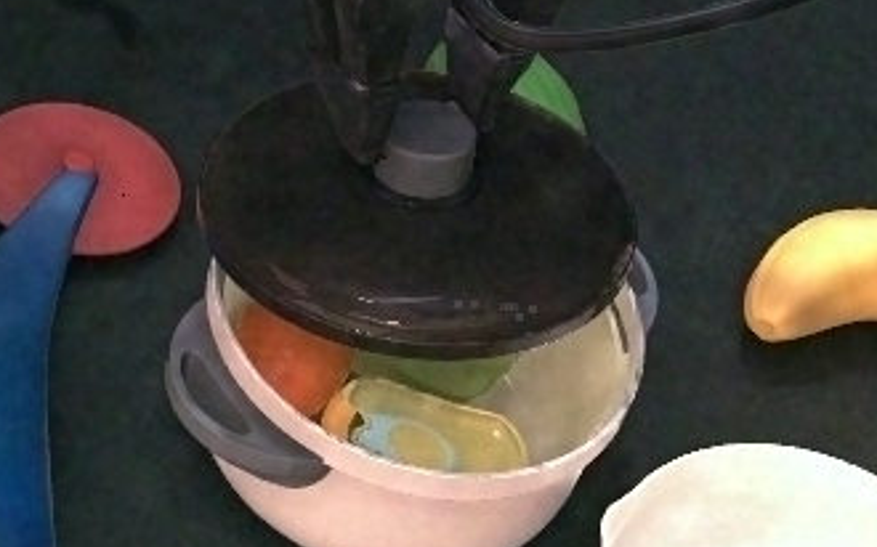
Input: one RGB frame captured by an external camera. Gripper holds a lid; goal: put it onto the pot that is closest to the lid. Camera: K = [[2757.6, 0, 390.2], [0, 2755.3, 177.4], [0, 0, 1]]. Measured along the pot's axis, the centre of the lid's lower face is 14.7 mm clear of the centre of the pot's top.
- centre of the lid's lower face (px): (416, 219)
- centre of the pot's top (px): (431, 300)
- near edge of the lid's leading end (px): (359, 353)
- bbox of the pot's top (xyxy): [213, 140, 644, 477]
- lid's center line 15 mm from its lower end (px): (422, 173)
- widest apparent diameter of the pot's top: 445 px
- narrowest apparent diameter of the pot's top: 316 px
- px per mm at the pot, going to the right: 3.8
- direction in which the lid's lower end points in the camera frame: [-0.11, 0.79, 0.60]
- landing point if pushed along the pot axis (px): (402, 257)
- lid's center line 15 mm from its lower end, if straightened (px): (430, 180)
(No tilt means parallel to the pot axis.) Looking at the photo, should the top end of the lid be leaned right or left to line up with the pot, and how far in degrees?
Right, 9°
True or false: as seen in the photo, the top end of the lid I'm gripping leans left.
True
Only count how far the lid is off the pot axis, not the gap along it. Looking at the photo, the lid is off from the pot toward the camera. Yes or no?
No
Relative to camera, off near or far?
Far
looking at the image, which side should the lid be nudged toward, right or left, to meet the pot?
right
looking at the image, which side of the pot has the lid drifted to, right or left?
left
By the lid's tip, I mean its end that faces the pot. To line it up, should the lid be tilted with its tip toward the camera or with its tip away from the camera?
Tilt it 6° with its tip away from the camera.
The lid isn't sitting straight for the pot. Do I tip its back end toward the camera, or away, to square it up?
Toward
